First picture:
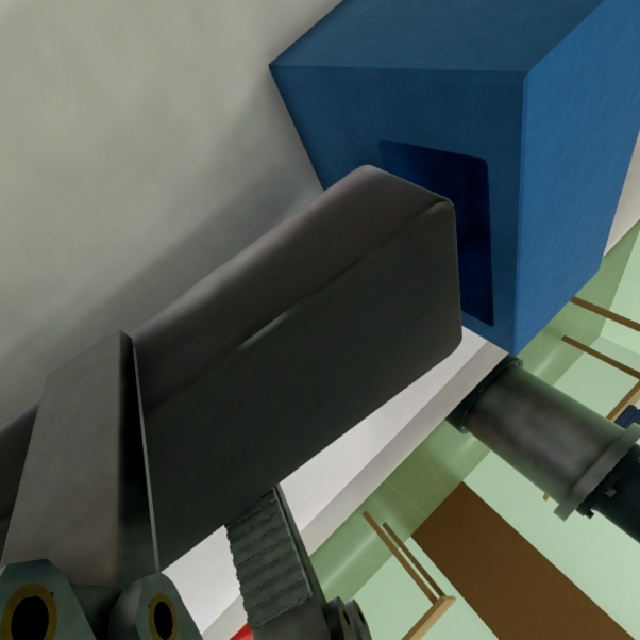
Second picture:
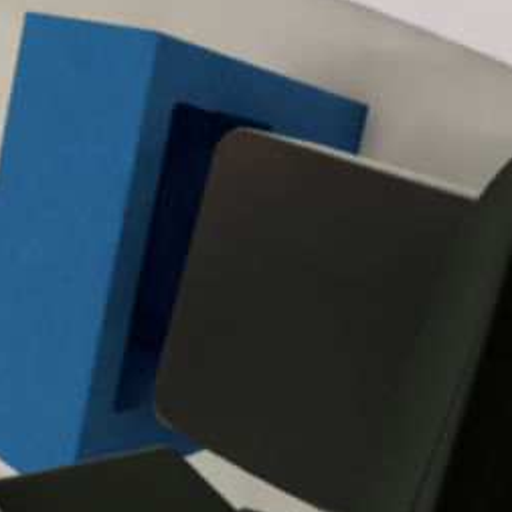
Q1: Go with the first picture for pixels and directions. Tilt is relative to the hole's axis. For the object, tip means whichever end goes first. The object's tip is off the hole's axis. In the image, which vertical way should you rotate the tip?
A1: Up
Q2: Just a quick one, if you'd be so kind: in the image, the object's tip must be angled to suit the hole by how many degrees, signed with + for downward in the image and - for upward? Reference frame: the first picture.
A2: -8°
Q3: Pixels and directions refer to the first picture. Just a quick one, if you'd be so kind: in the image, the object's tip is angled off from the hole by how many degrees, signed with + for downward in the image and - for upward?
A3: +8°
